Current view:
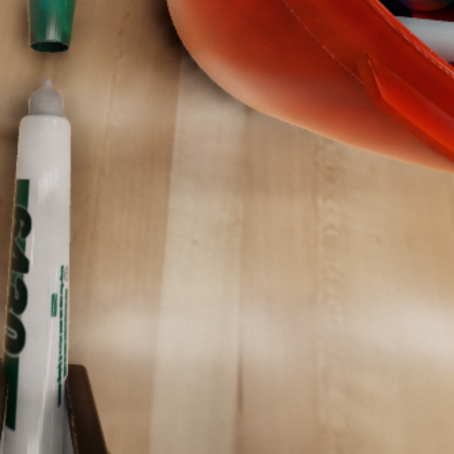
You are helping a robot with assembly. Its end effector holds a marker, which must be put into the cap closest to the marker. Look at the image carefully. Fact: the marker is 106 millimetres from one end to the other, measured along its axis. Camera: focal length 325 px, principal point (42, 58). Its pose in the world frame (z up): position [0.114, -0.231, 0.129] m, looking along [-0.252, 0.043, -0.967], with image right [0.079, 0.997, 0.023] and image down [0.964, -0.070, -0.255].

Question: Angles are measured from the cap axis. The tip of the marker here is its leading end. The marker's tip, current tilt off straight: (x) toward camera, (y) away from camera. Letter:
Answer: y

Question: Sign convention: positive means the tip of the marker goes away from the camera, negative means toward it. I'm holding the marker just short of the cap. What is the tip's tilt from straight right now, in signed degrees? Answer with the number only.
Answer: 6.7

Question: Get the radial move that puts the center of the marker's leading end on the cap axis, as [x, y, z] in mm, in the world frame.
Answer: [0.1, 0.4, 0.0]

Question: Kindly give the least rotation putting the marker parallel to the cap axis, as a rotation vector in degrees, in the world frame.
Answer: [1, 7, 0]

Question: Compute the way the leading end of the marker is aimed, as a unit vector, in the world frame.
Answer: [-0.99, 0.13, -0.11]

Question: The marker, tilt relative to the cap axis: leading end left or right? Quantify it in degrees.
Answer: left, 0.2°
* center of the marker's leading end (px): (47, 78)
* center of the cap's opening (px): (49, 47)
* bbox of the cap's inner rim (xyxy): [31, 41, 68, 52]
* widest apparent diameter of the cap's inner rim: 38 px
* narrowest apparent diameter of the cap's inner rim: 11 px
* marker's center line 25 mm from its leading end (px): (44, 149)
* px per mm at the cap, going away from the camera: 0.8
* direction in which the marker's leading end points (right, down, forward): [0.05, -0.93, 0.36]
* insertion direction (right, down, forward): [0.05, -0.97, 0.25]

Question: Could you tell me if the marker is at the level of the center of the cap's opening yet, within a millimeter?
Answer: no
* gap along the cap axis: 12 mm
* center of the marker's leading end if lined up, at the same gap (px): (48, 78)
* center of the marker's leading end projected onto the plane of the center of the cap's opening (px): (48, 47)
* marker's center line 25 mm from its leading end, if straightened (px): (43, 149)
